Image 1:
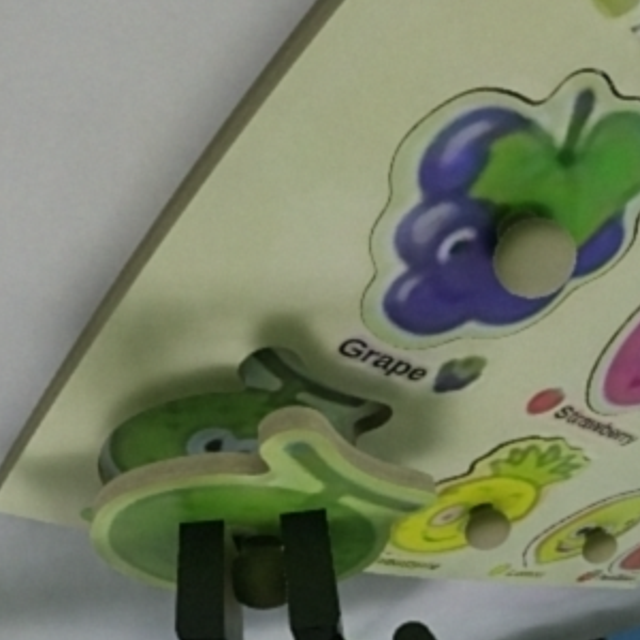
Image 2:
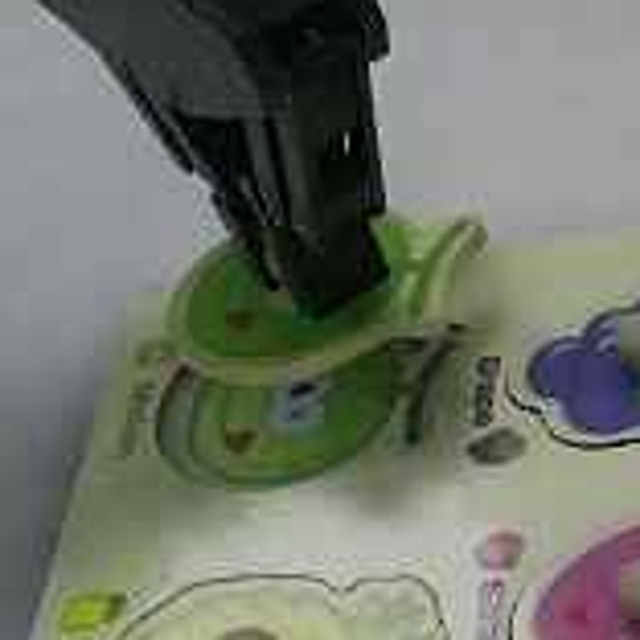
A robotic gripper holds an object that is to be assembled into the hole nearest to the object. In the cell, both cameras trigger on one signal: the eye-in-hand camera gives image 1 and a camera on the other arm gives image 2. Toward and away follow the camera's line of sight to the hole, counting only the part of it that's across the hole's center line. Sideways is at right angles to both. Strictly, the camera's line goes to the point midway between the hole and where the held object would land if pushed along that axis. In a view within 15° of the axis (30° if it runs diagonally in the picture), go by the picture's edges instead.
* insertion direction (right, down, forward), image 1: [-0.17, -0.73, 0.67]
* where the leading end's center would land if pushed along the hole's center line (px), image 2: (368, 360)
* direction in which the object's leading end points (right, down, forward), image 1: [-0.08, -0.73, 0.68]
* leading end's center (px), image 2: (337, 290)
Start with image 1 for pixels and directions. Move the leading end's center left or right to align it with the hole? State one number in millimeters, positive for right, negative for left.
-1.0
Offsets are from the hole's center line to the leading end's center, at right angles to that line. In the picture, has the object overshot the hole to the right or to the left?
It has overshot to the right.
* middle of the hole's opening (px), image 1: (244, 453)
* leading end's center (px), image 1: (258, 514)
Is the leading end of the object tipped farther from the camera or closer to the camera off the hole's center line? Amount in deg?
1 degree farther
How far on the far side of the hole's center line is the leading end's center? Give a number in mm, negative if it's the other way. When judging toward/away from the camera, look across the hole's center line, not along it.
-11.8
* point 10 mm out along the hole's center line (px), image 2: (299, 352)
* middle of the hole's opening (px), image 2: (316, 387)
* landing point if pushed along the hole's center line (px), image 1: (244, 420)
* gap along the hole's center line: 19.9 mm
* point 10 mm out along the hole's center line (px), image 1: (250, 496)
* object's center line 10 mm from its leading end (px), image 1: (261, 567)
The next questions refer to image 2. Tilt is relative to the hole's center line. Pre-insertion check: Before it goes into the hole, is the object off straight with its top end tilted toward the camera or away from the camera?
Its top end is tilted 5° away from the camera.
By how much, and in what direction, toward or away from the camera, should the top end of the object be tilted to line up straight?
5° toward the camera
